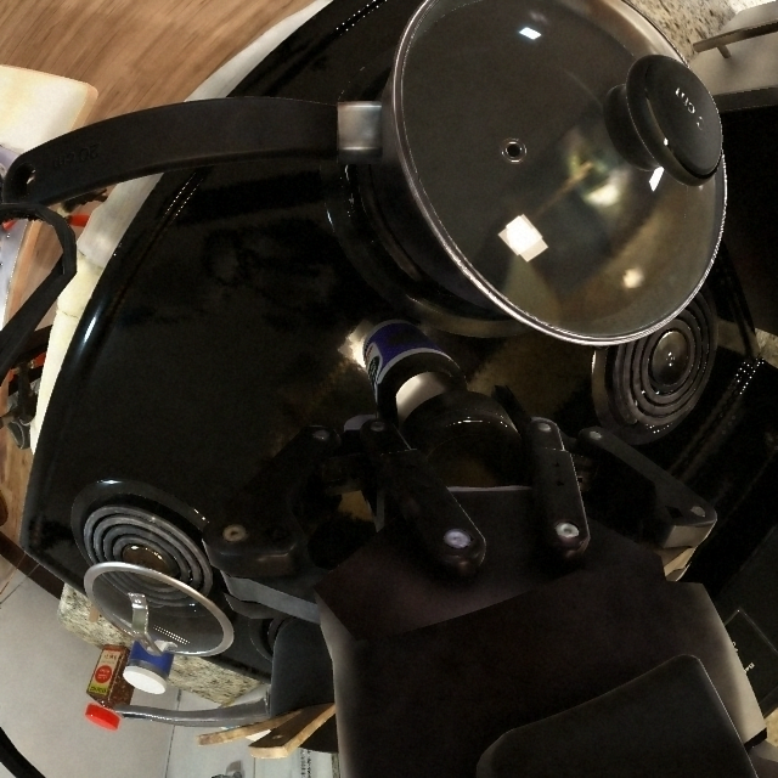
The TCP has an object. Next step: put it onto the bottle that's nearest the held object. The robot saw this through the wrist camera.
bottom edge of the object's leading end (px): (449, 486)
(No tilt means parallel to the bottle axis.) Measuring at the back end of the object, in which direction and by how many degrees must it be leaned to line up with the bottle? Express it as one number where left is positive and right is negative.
-6°
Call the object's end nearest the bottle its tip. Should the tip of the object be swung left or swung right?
It should be swung left.
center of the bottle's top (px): (429, 407)
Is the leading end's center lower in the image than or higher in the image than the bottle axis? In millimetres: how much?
0.1 mm higher
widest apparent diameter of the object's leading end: 117 px
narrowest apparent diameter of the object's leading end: 93 px
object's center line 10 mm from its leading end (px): (460, 458)
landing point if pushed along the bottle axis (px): (433, 406)
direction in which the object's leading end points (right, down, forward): [-0.04, -0.45, 0.89]
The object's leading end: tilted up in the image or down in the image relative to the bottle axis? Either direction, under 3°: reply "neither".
up
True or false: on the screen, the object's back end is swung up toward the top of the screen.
False
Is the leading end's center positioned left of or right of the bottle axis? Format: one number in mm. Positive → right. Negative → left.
1.6
